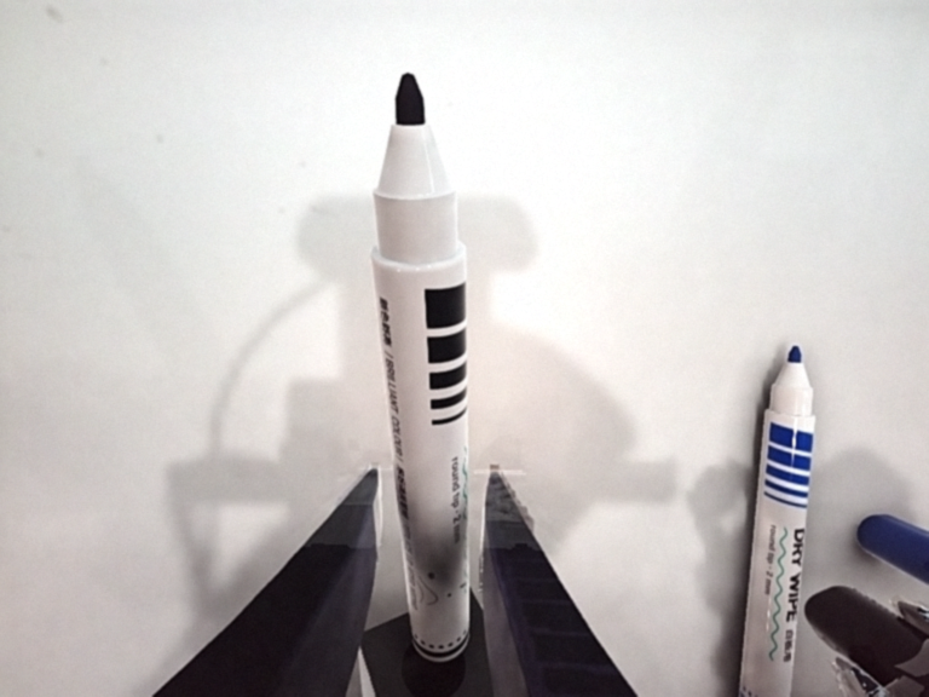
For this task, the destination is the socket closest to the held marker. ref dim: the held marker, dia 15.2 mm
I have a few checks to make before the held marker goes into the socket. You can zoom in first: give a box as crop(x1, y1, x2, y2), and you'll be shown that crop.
crop(310, 397, 610, 697)
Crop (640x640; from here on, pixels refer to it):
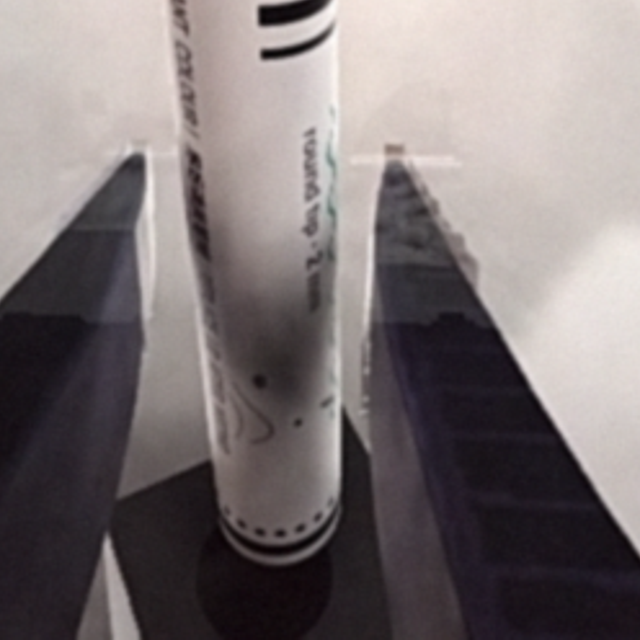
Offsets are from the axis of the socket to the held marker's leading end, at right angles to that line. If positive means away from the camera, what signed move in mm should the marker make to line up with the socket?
-5.7 mm
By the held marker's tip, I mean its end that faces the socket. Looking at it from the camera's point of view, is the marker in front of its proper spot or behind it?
behind
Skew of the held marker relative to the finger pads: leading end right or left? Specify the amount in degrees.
1 degree right
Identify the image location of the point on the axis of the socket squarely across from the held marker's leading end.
(264, 568)
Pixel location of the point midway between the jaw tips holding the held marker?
(266, 189)
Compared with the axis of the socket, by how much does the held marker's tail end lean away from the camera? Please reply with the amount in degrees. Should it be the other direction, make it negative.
-1
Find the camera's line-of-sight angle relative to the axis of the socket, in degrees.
27
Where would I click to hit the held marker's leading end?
(280, 521)
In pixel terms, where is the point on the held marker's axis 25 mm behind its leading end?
(273, 404)
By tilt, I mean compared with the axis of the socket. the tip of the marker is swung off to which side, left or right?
right
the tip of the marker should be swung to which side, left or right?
left
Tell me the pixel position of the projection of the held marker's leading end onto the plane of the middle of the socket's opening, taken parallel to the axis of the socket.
(280, 526)
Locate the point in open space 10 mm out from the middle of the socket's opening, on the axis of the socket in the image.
(266, 528)
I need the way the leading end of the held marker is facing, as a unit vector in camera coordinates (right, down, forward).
[0.01, 0.85, 0.53]
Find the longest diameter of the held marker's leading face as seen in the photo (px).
102
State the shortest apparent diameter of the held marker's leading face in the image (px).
97
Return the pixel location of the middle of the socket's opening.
(264, 573)
